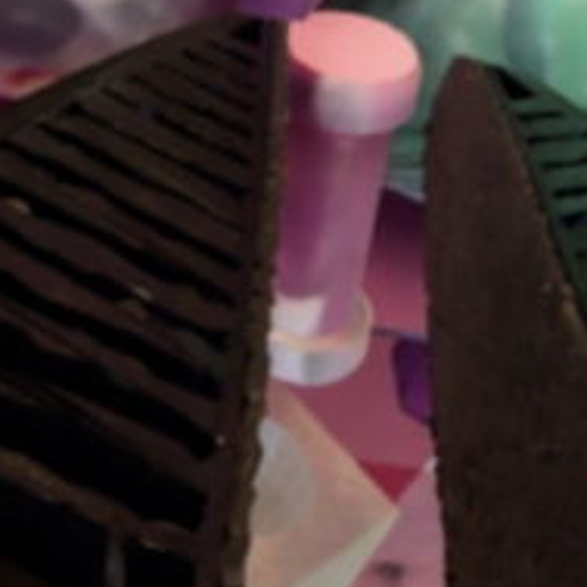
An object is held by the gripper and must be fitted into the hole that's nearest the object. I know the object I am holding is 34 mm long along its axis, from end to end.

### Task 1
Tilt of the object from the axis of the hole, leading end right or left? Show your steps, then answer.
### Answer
Leading end at (301, 342)
30 mm back along its center line: (359, 82)
If it were straight, that would be at (429, 108)
The difference has a component of 74.0 px left
At about 11.73 px/mm, that's 74.0 / 11.73 = 6.3 mm
Its rear end leans asin(6.3 / 30) = 12° that way, so its leading end points right
So: right

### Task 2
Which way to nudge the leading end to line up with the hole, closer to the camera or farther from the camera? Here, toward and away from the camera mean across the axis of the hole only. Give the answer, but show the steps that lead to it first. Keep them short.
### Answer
Leading end at (301, 342), hole at (244, 469)
Gap along the axis ≈ 16.1 mm
Pushed straight in, it lands at (244, 446)
Its miss has a component of 19.6 px farther from the camera
Scale that way ≈ 7.51 px/mm
Offset = 19.6 / 7.51 = 2.6 mm
So: closer

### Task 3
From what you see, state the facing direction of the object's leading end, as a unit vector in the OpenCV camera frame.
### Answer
[-0.18, 0.85, 0.50]

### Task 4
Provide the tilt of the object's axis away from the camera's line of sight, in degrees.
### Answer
48

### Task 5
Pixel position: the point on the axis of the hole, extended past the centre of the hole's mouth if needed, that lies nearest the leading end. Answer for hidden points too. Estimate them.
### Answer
(302, 364)
